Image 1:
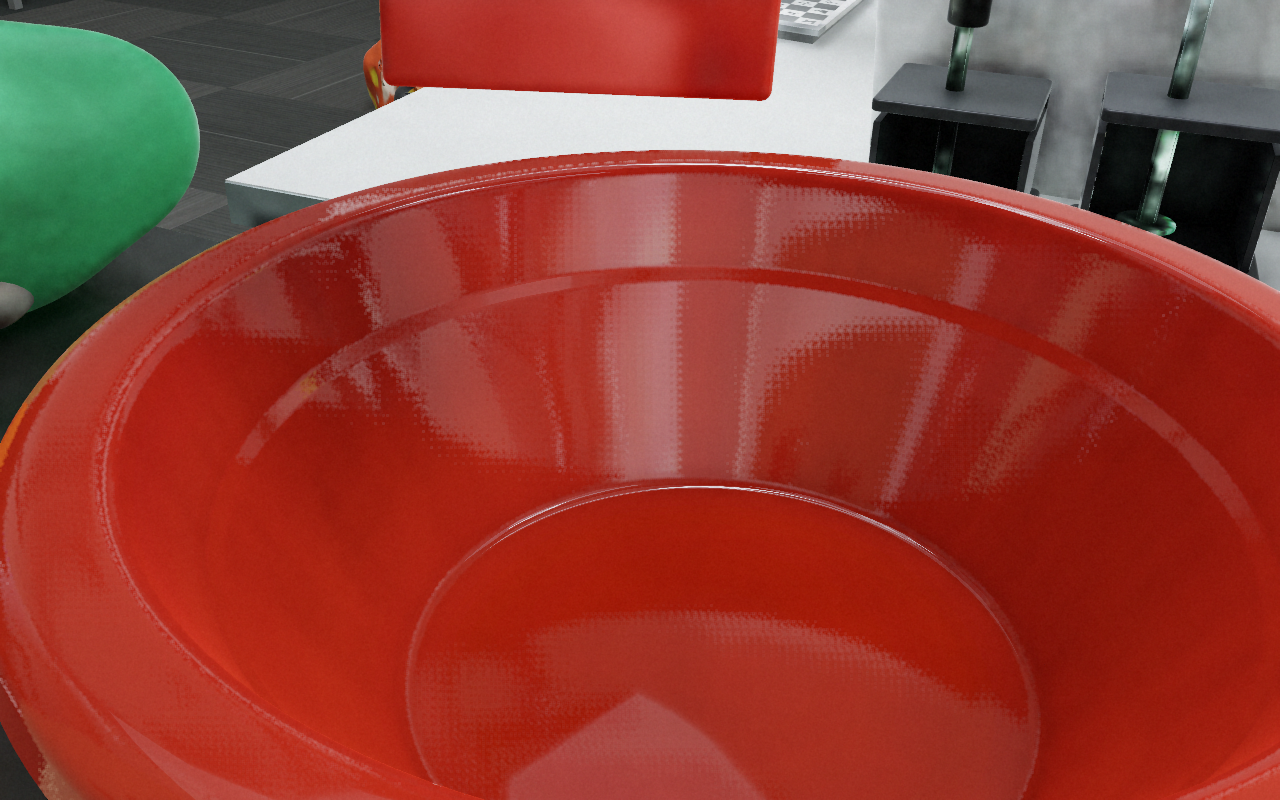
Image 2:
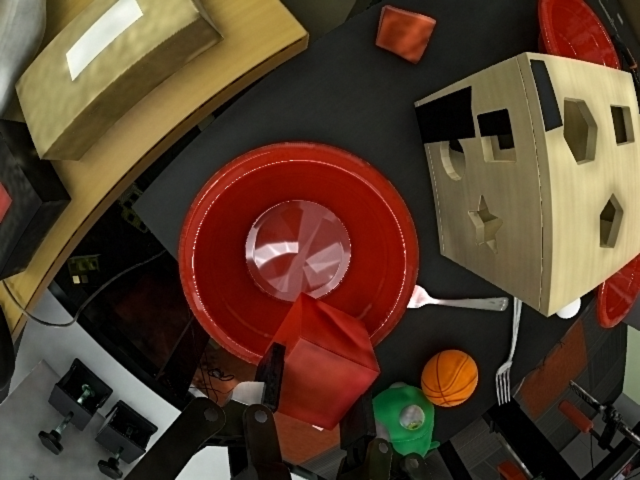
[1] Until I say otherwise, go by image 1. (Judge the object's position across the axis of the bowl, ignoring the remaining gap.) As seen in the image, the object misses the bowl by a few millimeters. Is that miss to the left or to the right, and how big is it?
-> To the left, 19.1 mm
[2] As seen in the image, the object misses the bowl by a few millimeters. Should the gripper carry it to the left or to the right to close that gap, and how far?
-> To the right, 19.1 mm
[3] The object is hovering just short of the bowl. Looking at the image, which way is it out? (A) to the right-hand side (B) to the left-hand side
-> B
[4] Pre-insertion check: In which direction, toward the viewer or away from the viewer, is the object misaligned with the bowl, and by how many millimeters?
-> Away from the viewer, 25.5 mm
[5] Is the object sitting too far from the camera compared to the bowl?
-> Yes
